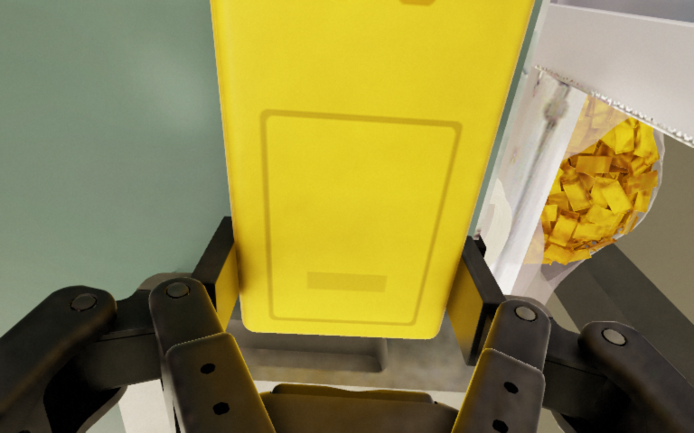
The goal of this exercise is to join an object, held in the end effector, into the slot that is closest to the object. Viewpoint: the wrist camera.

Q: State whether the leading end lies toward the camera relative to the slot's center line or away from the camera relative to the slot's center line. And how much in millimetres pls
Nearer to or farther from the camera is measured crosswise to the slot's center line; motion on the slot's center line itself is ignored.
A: Toward, 1.7 mm
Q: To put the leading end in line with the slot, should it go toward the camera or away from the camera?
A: Away
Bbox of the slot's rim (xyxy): [181, 317, 390, 373]
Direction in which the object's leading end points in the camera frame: [-0.07, 0.81, 0.58]
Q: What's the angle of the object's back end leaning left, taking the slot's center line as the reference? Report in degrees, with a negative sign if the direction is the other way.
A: +1
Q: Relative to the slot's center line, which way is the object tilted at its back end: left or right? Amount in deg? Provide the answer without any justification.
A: Left, 1°
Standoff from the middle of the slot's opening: 13.5 mm
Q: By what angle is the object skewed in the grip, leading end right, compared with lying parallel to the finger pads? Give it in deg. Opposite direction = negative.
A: +1
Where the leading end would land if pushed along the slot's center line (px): (338, 349)
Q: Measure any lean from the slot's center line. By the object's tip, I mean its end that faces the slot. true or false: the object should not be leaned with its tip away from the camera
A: true
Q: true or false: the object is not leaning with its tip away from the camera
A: false
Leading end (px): (341, 322)
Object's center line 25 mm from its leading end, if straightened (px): (347, 265)
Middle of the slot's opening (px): (290, 344)
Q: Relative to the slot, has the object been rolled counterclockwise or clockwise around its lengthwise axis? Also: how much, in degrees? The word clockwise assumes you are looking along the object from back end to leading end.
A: Counterclockwise, 1°
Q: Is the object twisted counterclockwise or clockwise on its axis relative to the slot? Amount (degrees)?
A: Counterclockwise, 1°
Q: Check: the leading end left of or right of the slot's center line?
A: Right
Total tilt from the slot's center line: 6°
